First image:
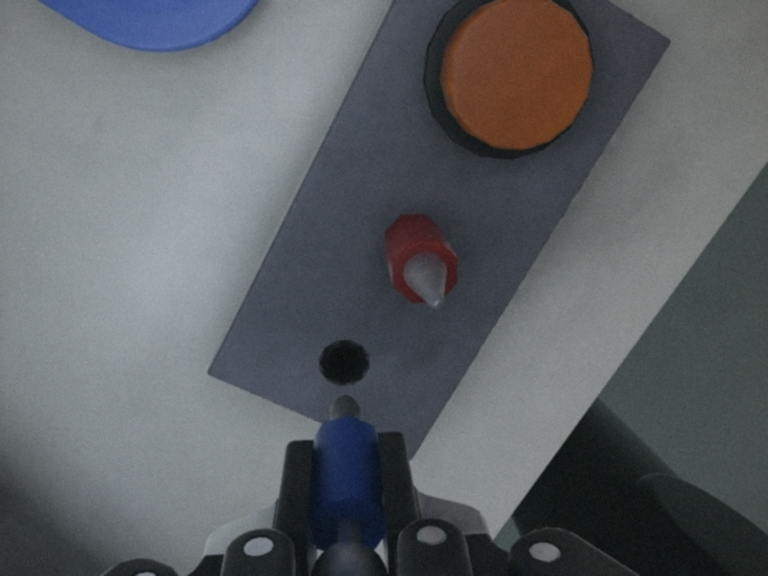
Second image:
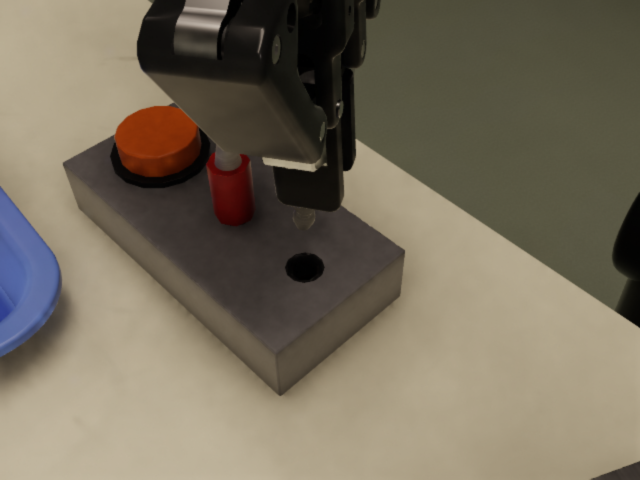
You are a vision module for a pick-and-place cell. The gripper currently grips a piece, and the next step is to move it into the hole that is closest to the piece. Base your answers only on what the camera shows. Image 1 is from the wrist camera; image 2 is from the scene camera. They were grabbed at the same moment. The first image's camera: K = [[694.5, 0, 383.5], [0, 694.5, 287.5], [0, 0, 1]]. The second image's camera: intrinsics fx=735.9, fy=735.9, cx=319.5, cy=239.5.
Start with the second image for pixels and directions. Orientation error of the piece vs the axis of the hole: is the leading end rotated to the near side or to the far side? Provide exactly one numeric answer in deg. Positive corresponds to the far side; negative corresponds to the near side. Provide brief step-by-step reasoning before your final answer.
If it were straight, the piece would be seen about 43° from end-on
It's seen about 42° from end-on
Its back end leans 43 - 42 = 1° to the near side, so its leading end points to the far side
=> 1

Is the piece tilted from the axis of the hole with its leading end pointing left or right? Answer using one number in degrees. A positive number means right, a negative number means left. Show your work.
Leading end at (303, 225)
10 mm back along its center line: (304, 207)
If it were straight, that would be at (302, 206)
The difference has a component of 2.5 px right
At about 2.81 px/mm, that's 2.5 / 2.81 = 0.9 mm
Its back end leans asin(0.9 / 10) = 5° that way, so its leading end points left
=> -5
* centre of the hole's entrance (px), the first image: (344, 363)
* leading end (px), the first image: (345, 402)
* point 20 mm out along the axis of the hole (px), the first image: (345, 395)
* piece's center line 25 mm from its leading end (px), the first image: (346, 462)
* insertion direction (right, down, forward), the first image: [-0.07, -0.33, 0.94]
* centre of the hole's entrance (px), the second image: (304, 267)
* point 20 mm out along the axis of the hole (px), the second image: (303, 232)
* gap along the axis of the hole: 23.7 mm
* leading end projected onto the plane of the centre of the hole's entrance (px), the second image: (304, 267)
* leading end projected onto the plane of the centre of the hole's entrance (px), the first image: (344, 363)

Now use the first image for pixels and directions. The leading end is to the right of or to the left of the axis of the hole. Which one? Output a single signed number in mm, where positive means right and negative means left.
-0.1
